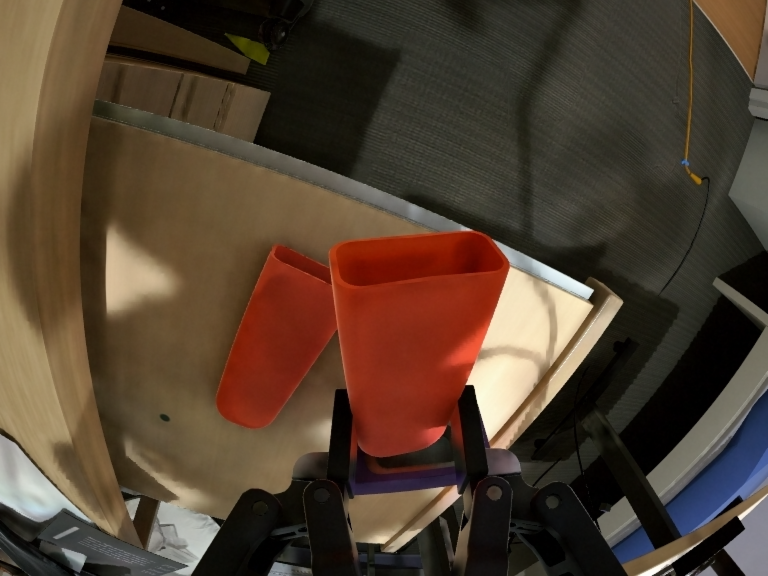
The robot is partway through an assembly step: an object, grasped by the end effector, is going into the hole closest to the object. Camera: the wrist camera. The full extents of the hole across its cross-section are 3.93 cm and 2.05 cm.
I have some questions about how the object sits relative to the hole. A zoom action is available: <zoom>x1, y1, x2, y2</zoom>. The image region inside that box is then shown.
<zoom>190, 170, 510, 490</zoom>
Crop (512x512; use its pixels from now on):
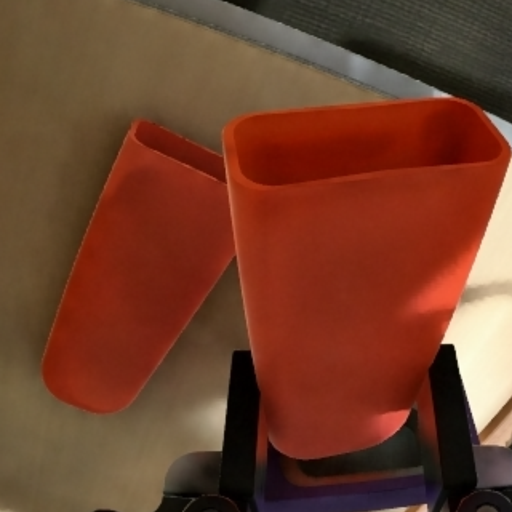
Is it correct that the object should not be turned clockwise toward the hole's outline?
No
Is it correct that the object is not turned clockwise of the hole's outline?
Yes
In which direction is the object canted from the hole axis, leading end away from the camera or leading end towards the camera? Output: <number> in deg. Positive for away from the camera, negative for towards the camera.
-1
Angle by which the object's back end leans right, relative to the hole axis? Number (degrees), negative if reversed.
-1
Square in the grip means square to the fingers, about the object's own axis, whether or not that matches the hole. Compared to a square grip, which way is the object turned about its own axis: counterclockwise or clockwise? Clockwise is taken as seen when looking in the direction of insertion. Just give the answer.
counterclockwise
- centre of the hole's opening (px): (362, 441)
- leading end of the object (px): (331, 433)
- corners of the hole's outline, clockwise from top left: (292, 416), (419, 404), (433, 464), (298, 479)
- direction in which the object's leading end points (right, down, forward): [-0.03, 0.76, 0.65]
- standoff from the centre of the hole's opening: 2.9 mm
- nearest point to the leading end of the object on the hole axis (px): (363, 437)
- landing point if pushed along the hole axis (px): (330, 437)
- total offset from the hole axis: 9.3 mm
